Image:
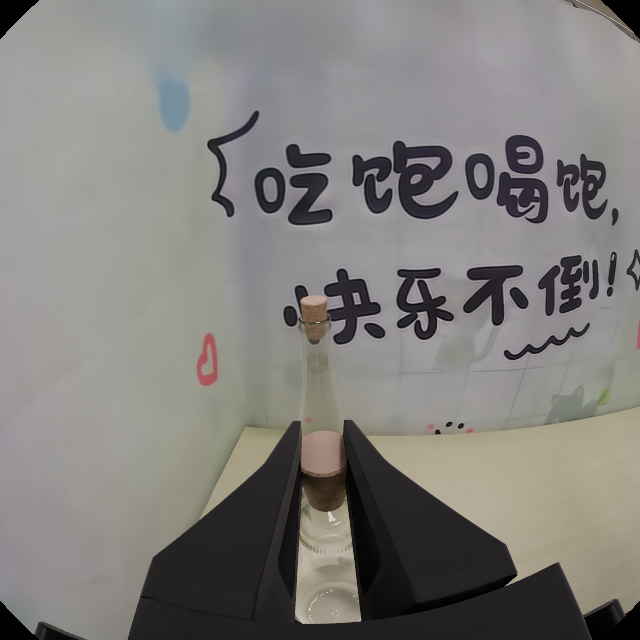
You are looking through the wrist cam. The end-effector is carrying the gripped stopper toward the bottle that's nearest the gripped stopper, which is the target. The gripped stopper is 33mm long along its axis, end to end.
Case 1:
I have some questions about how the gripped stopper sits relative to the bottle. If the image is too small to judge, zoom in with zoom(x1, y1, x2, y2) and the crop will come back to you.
zoom(250, 450, 380, 580)
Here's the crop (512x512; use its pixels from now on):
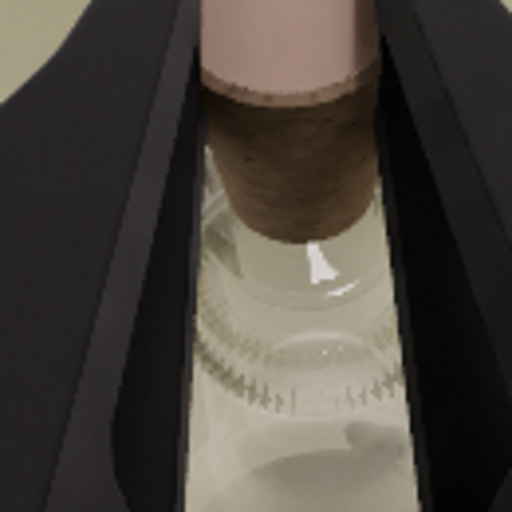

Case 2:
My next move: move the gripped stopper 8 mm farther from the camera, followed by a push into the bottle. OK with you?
No. That move goes the wrong way. Shift the gripped stopper 8 mm closer to the camera. Then slide it straight in.
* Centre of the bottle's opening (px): (309, 253)
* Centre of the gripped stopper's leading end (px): (301, 185)
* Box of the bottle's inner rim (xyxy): [209, 173, 410, 339]
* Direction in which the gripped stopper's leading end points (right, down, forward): [0.05, 0.91, 0.41]
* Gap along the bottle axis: 3 mm
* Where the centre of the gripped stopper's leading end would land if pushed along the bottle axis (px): (302, 196)
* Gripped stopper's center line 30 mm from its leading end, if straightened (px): (288, 23)
